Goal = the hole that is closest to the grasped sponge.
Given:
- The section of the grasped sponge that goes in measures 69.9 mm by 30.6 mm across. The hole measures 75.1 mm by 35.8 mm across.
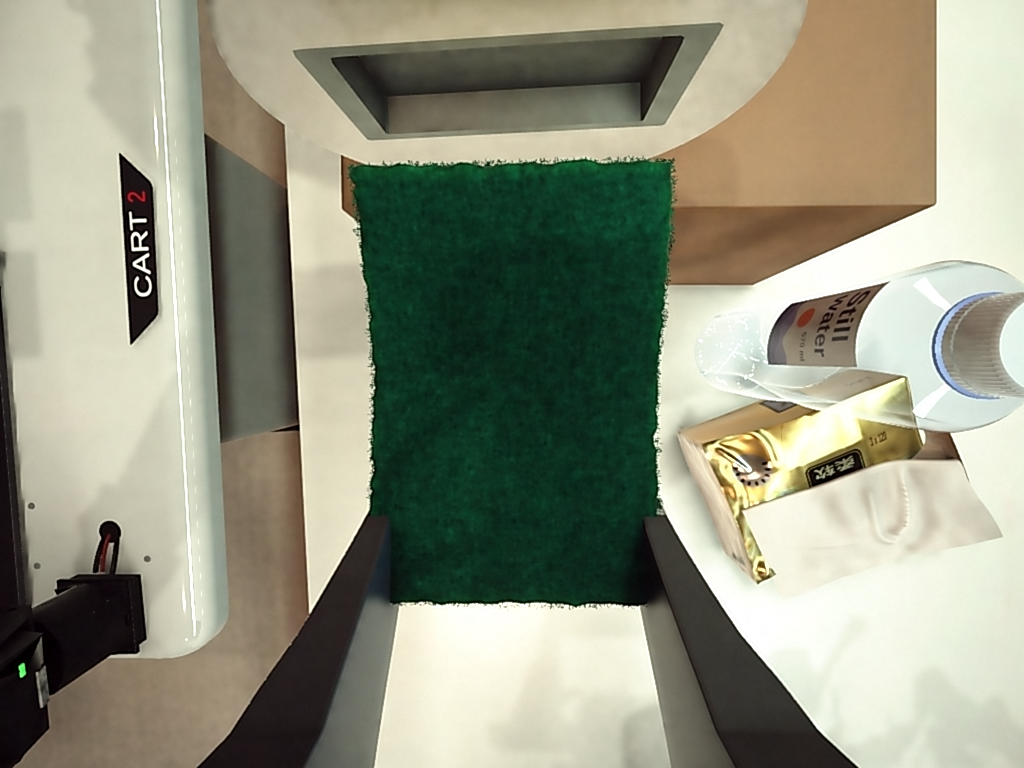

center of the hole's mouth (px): (508, 93)
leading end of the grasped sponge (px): (511, 175)
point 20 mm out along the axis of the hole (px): (510, 176)
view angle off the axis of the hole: 61.8°
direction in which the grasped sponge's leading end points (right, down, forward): [-0.01, -0.99, -0.14]
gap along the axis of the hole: 21.9 mm
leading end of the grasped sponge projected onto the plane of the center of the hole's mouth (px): (508, 80)

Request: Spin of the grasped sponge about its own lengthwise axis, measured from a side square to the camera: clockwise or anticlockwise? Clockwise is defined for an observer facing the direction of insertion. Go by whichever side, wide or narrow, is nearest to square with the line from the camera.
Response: anticlockwise

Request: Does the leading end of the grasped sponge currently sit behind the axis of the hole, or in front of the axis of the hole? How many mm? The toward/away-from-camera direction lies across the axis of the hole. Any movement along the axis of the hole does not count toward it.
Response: 5.4 mm in front

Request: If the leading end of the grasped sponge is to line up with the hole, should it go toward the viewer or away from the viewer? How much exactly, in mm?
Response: 5.4 mm away

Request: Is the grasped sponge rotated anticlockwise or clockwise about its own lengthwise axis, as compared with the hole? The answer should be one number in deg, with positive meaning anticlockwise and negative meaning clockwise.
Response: -1.3

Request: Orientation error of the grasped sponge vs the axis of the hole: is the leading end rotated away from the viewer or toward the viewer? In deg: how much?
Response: 5.5° toward

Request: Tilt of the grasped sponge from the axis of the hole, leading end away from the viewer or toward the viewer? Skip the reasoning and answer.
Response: toward
